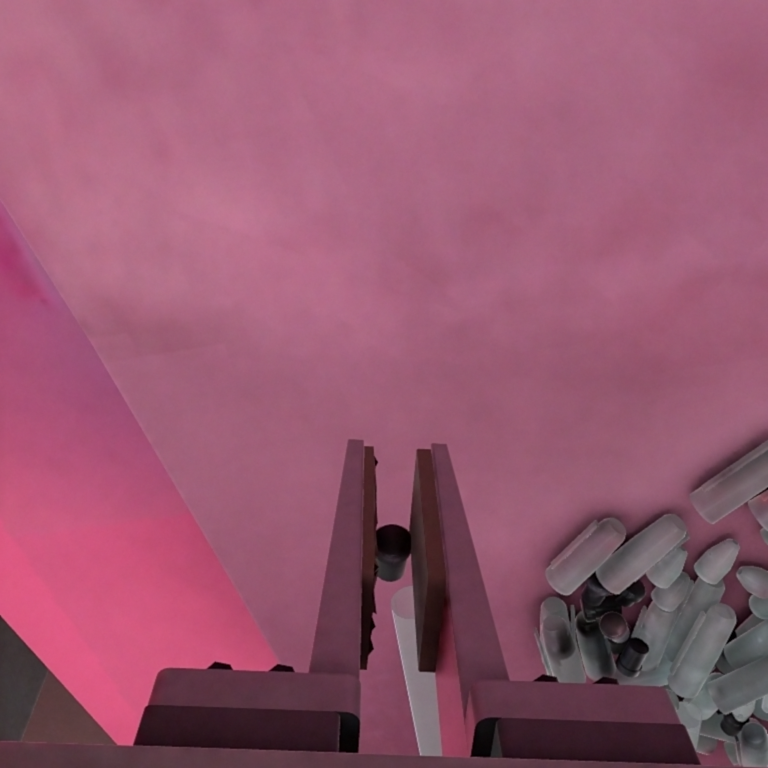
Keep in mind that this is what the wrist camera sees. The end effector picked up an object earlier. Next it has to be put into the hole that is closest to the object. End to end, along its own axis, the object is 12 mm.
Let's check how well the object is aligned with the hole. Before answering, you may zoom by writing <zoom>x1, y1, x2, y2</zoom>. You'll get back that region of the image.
<zoom>310, 480, 480, 650</zoom>
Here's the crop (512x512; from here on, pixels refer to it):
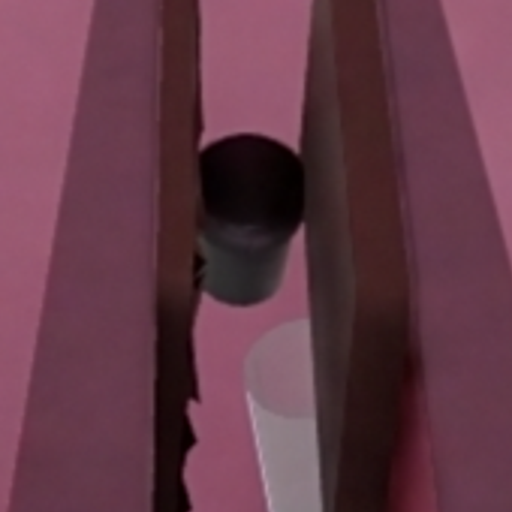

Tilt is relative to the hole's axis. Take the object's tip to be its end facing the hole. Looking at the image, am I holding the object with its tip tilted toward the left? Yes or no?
Yes

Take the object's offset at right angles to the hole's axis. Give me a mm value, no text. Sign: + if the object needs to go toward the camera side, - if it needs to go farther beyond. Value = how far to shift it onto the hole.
0.9

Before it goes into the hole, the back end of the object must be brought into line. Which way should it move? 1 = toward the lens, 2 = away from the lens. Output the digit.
2

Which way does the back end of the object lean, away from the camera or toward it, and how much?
Toward the camera, 13 degrees.

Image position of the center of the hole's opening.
[305, 368]

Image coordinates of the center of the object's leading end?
[240, 264]

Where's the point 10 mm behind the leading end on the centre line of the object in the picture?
[247, 191]

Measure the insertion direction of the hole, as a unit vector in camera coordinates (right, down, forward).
[0.13, 0.81, 0.57]

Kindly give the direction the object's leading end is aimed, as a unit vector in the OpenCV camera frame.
[-0.04, 0.68, 0.74]

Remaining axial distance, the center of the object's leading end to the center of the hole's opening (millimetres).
11.6 mm
